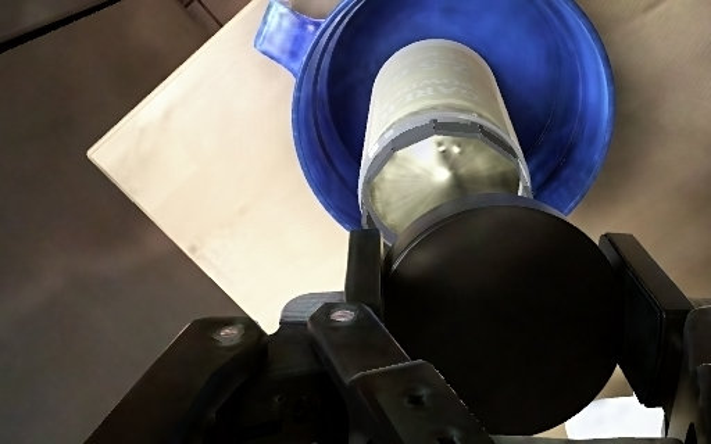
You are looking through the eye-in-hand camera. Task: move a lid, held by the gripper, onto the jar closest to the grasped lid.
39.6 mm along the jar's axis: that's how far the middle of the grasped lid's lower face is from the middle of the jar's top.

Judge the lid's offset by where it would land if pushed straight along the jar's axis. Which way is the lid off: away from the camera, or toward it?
away

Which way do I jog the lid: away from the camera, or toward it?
toward

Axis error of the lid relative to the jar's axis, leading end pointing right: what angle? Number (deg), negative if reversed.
-6

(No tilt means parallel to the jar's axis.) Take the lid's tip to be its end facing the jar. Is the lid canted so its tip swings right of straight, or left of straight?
Left

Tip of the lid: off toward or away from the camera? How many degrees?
Away, 11°

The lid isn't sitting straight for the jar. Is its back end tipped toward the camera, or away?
Toward

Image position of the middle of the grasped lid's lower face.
(490, 305)

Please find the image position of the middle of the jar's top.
(446, 211)

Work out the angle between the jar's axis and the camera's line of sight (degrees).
24

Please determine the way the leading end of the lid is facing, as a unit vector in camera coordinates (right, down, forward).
[0.00, -0.22, 0.97]

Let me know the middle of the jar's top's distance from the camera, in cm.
19.8 cm

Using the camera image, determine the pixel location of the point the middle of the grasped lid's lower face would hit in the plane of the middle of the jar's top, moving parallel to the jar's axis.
(473, 228)

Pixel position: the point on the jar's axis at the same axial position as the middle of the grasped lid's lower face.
(457, 285)

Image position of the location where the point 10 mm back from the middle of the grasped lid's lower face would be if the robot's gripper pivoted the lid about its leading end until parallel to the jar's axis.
(495, 330)
